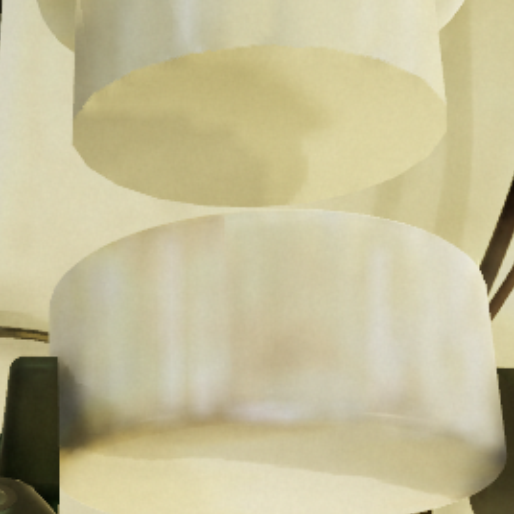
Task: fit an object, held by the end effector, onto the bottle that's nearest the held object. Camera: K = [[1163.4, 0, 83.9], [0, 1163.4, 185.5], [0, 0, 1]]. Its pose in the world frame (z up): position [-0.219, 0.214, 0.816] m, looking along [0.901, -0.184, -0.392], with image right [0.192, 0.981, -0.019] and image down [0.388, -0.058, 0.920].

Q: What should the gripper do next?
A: Tilt the object's tail end 4.9° farther from the camera, pivoting on its leading end. Shift the object 4.7 mm closer to the camera. Then push it straight on.
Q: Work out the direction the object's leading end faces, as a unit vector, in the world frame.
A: [0.08, -0.02, -1.00]
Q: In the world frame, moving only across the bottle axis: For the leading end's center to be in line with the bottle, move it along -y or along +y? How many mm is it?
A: +y, 0.4 mm
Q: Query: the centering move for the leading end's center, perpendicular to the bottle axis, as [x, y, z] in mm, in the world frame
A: [-4.7, 0.4, 0.0]
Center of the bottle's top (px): (256, 138)
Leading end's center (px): (261, 300)
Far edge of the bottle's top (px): (258, 208)
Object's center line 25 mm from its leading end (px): (272, 472)
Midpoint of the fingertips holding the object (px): (262, 411)
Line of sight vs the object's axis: 67.6°
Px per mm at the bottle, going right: 6.8
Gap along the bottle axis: 23.8 mm
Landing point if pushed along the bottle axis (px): (255, 151)
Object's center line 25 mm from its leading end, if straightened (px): (269, 475)
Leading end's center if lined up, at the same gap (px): (262, 290)
